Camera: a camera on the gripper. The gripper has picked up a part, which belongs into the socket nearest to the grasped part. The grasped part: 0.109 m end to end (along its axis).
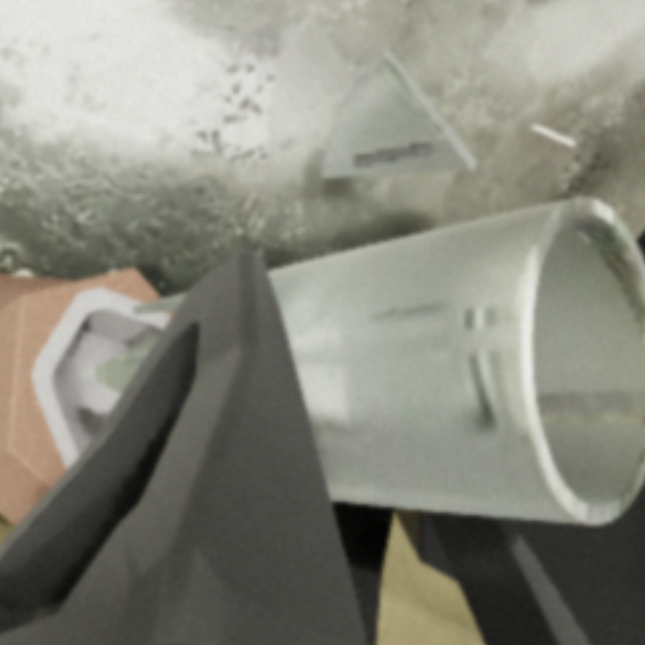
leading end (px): (153, 392)
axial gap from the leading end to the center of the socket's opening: 8 mm
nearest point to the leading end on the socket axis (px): (152, 391)
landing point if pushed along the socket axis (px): (131, 401)
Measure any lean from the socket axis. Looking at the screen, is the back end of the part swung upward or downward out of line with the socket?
downward
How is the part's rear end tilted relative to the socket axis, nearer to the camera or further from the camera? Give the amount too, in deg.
nearer, 15°
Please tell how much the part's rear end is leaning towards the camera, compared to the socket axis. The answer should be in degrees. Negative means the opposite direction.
15
